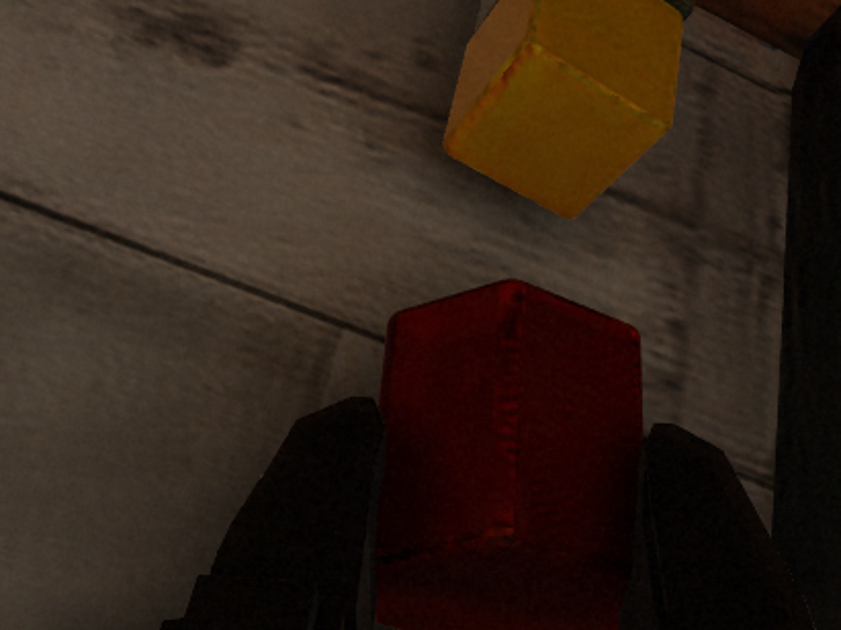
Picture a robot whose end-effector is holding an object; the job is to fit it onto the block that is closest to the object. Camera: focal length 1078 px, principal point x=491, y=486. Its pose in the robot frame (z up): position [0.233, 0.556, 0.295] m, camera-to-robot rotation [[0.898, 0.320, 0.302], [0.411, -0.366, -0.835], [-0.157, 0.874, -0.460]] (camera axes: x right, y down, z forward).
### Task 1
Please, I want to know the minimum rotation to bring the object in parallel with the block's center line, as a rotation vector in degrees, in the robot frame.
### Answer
[3, -6, 0]
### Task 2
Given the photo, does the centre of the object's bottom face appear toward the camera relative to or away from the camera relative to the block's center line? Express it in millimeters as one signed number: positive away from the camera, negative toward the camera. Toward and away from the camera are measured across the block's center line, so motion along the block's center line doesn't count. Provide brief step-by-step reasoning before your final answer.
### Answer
Leading end at x=511, y=361, block at x=551, y=143
Gap along the axis ≈ 41.7 mm
Pushed straight on, it lands at x=546, y=164
Its miss has a component of 21.9 px away from the camera
Scale that way ≈ 4.3 px/mm
Offset = 21.9 / 4.3 = 5.1 mm
Answer: +5.1
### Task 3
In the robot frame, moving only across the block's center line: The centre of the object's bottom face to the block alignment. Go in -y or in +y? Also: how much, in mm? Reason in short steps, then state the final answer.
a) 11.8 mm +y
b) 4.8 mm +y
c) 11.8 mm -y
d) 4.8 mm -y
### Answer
Move right ≈ 0.1 mm, along [0.94, 0.34, 0.00]
Move away from the camera ≈ -5.1 mm, along [0.34, -0.94, 0.00]
y: 0.1 × 0.34 + -5.1 × -0.94 = 4.8 mm
Answer: b
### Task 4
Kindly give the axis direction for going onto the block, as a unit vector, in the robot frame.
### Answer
[0.00, 0.00, -1.00]
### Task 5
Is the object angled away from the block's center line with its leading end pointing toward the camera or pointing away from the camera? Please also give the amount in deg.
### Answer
away, 1°
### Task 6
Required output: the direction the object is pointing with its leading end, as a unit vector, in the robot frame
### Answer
[-0.10, -0.05, -0.99]
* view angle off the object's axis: 55°
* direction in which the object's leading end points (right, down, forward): [0.04, -0.88, 0.47]
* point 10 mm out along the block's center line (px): x=543, y=187
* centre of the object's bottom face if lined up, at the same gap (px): x=515, y=342
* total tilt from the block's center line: 7°
